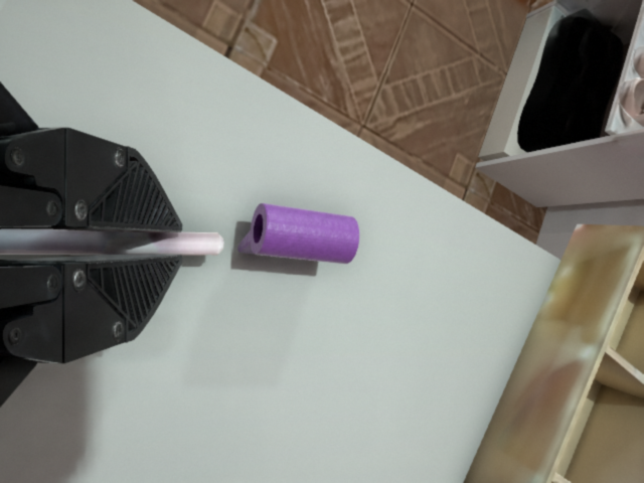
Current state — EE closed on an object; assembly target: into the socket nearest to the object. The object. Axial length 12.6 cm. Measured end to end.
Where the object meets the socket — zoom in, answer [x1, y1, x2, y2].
[150, 190, 310, 350]
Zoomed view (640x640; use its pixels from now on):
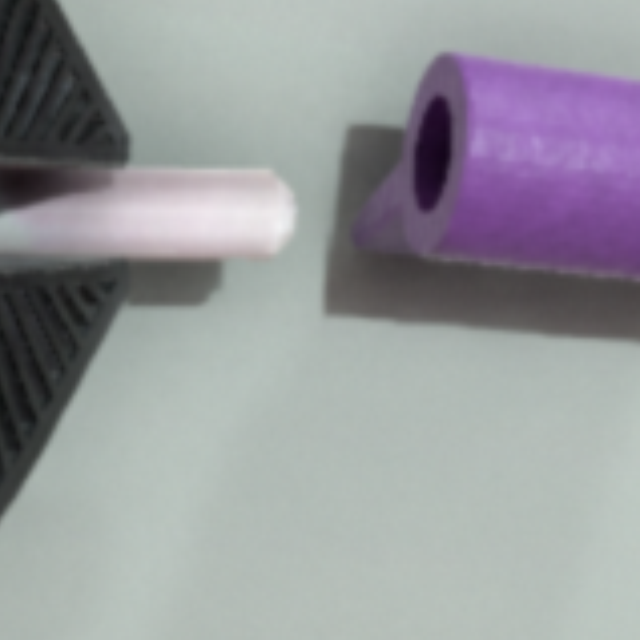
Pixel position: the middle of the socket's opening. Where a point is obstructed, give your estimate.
(432, 154)
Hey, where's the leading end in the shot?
(289, 215)
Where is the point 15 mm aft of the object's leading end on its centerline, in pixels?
(138, 213)
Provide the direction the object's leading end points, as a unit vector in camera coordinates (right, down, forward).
[0.90, 0.01, 0.43]
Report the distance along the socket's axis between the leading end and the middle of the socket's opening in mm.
12.9 mm
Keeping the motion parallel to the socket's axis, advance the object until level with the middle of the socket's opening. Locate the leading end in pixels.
(411, 228)
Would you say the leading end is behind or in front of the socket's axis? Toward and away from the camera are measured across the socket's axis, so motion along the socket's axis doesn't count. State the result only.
behind
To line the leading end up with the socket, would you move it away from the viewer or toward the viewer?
toward
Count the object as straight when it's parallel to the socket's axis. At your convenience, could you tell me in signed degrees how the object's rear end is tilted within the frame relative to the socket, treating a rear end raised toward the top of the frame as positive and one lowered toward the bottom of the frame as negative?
-5.5°
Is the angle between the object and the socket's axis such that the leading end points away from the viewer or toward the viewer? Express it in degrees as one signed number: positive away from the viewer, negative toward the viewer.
0.5
